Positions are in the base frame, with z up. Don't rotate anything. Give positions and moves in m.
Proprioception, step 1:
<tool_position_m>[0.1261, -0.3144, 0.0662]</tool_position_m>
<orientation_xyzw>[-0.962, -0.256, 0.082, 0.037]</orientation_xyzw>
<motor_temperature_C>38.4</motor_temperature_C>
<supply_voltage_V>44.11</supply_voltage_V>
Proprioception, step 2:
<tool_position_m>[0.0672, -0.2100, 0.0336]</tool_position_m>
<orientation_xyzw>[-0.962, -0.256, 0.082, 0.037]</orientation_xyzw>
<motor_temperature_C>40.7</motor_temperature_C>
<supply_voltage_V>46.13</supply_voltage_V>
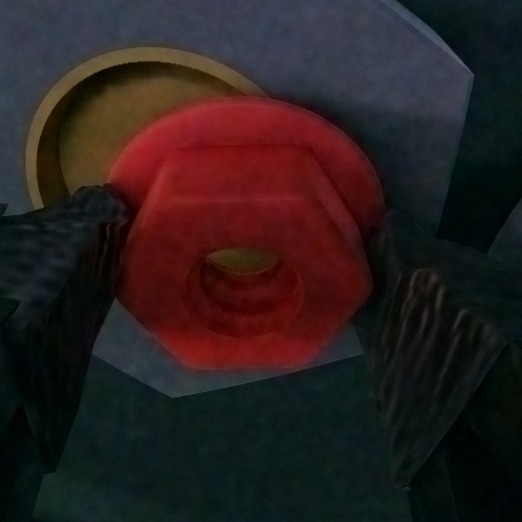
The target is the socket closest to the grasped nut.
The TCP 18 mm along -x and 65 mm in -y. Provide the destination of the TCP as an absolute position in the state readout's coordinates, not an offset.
[0.0492, -0.2750, 0.0336]
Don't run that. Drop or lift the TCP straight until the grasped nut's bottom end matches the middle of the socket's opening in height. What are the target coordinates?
[0.0672, -0.2100, 0.0281]
